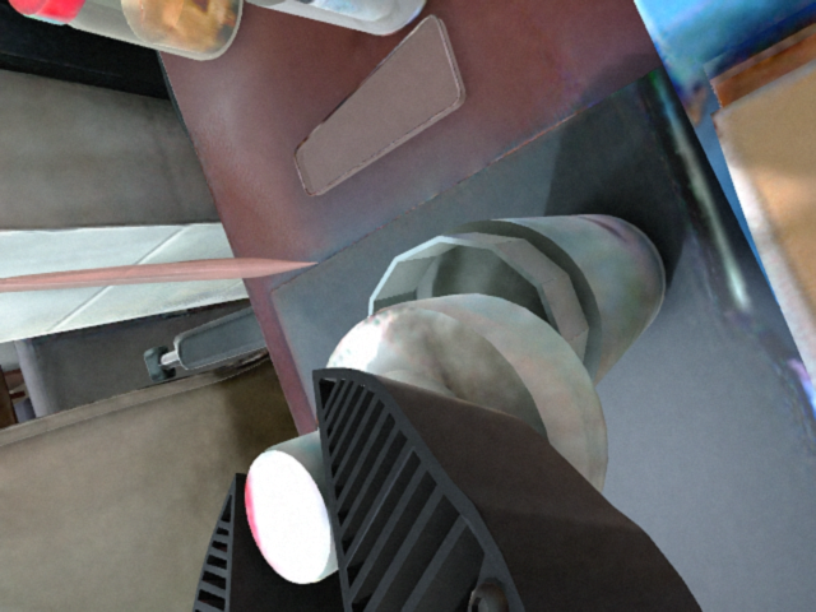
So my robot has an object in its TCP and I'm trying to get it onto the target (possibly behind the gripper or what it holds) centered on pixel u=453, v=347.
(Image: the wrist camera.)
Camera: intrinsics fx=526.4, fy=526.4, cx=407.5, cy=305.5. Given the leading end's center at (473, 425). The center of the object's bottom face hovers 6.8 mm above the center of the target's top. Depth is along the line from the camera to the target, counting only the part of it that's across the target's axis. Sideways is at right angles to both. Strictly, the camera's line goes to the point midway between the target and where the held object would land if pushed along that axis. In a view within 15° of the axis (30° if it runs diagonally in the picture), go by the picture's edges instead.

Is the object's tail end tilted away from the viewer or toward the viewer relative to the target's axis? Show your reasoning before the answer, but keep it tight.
If it were straight, the object would be seen about 34° from end-on
It's seen about 35° from end-on
Its tail end leans 35 - 34 = 1° away from the viewer, so its leading end points toward the viewer
Answer: Away
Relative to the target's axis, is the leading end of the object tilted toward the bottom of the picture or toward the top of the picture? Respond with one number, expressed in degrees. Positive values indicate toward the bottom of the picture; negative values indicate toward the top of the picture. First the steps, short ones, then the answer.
Leading end at (473, 425)
50 mm back along its center line: (309, 504)
If it were straight, that would be at (331, 536)
The difference has a component of 38.5 px toward the top of the picture
At about 6.6 px/mm, that's 38.5 / 6.6 = 5.8 mm
Its tail end leans asin(5.8 / 50) = 7° that way, so its leading end points toward the bottom of the picture
Answer: +7
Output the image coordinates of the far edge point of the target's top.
(383, 395)
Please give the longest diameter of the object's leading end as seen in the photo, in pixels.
276 px
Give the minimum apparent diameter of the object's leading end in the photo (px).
219 px
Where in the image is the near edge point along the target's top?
(541, 287)
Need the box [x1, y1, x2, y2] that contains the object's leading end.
[375, 294, 607, 559]
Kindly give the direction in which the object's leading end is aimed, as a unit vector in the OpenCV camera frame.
[0.62, -0.07, 0.78]
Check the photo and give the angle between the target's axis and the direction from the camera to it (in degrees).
31°
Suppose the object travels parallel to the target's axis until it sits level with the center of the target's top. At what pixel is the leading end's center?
(486, 415)
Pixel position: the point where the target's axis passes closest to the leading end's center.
(440, 353)
